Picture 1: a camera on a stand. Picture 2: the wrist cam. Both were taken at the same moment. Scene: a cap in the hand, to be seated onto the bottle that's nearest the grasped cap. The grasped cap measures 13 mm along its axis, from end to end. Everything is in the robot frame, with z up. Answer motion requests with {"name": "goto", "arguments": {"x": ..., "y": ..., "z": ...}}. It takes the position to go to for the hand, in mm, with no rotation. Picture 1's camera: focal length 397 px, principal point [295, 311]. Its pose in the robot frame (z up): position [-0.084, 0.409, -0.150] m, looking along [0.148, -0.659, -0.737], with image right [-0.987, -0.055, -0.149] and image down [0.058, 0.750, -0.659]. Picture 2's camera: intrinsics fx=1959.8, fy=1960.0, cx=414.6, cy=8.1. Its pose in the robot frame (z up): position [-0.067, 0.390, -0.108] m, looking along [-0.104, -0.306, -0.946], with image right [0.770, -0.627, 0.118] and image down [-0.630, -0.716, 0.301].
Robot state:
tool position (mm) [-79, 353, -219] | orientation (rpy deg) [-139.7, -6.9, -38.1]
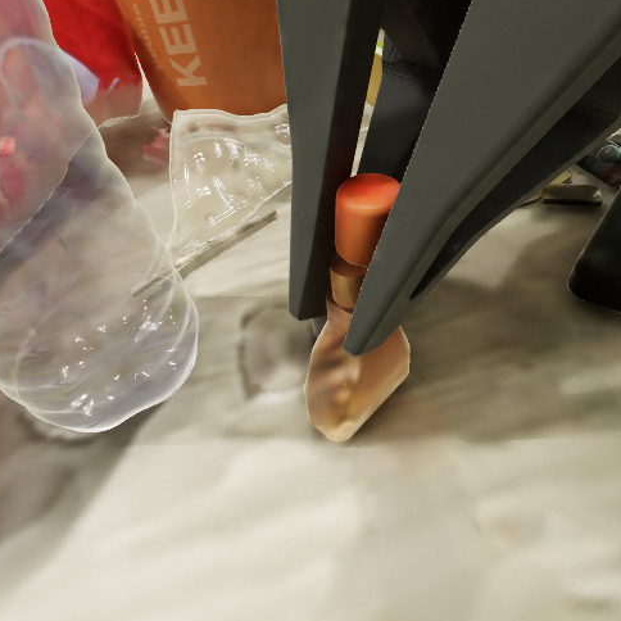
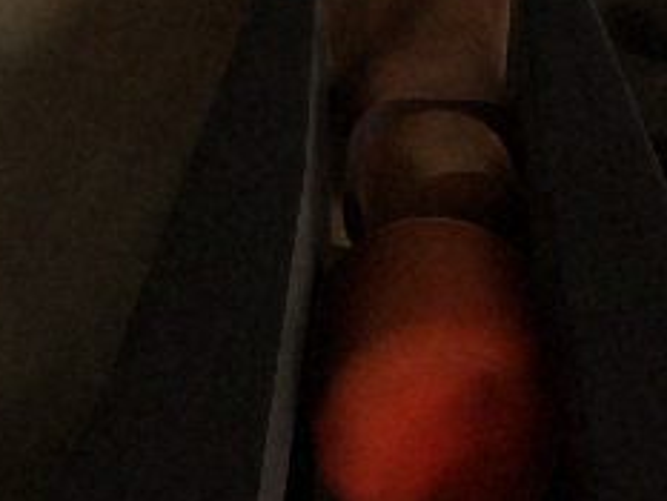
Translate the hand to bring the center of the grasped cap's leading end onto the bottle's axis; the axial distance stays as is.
{"name": "goto", "arguments": {"x": -76, "y": 354, "z": -219}}
